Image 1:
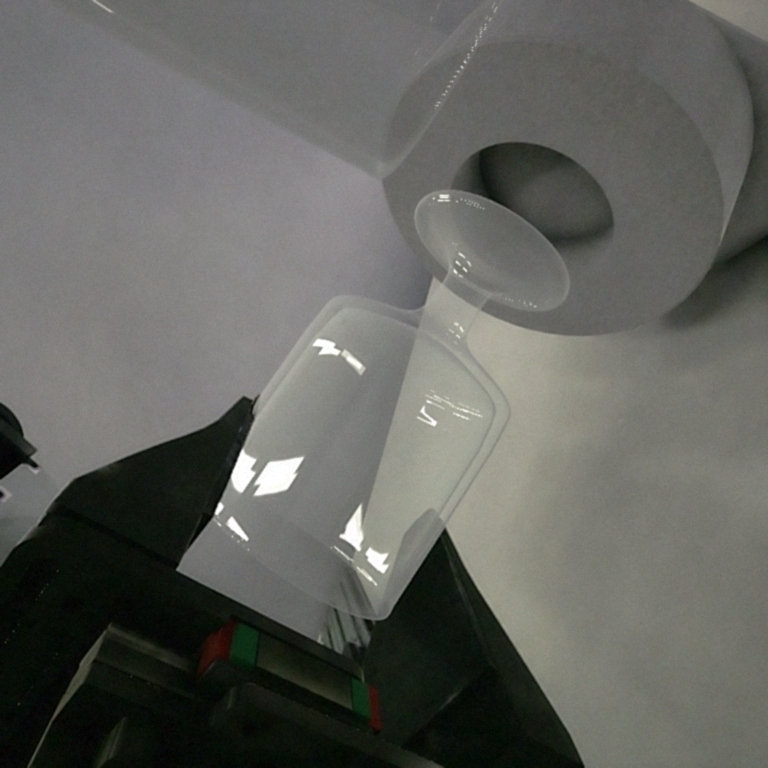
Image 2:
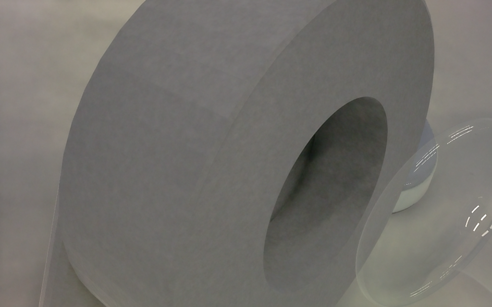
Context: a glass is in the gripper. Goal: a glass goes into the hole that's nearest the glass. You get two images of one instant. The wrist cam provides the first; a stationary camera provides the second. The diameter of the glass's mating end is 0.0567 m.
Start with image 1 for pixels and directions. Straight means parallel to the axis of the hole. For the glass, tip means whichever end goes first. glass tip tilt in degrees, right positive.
2
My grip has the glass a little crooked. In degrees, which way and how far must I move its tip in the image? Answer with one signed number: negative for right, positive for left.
2°
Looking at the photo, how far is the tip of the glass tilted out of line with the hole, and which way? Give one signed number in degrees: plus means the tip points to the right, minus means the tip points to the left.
2°
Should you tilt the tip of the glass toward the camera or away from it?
away
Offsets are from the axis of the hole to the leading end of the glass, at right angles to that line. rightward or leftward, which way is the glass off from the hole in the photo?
leftward
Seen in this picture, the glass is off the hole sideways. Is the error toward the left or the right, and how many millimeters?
Toward the left, 4.6 mm
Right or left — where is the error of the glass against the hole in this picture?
Left
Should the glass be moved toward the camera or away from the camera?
away from the camera
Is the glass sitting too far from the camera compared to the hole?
No
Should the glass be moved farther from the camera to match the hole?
Yes
